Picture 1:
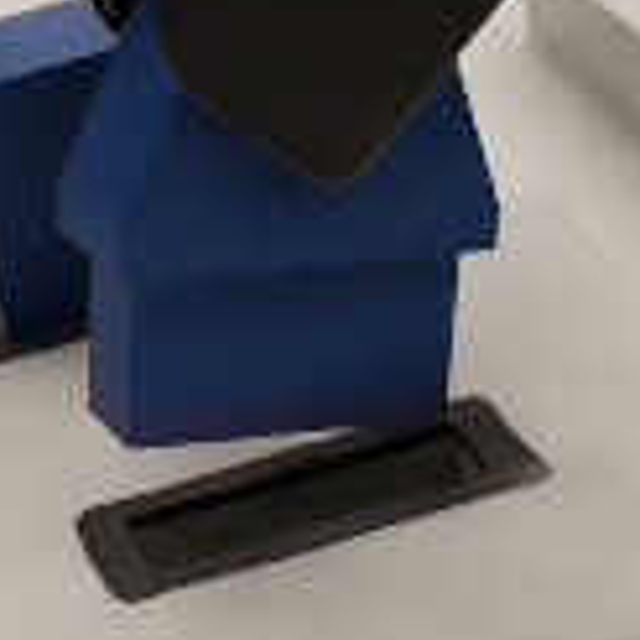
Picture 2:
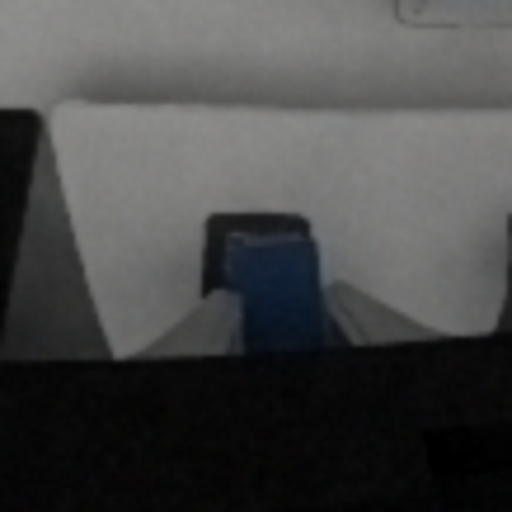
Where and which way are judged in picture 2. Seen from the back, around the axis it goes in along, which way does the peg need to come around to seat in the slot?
Clockwise
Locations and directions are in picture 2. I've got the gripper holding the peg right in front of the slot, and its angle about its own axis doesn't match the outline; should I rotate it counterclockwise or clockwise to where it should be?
Rotate it 8° clockwise.
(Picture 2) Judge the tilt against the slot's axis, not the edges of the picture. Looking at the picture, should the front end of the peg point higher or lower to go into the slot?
lower
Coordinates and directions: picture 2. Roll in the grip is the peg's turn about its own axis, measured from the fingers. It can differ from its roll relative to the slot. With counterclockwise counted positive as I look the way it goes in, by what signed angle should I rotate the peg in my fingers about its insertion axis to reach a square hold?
-3°
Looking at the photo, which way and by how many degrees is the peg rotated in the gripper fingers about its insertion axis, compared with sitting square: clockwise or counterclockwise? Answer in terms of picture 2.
counterclockwise, 3°
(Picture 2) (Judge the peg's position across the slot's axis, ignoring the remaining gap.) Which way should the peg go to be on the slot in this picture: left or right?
left
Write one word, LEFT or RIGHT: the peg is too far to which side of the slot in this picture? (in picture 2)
RIGHT
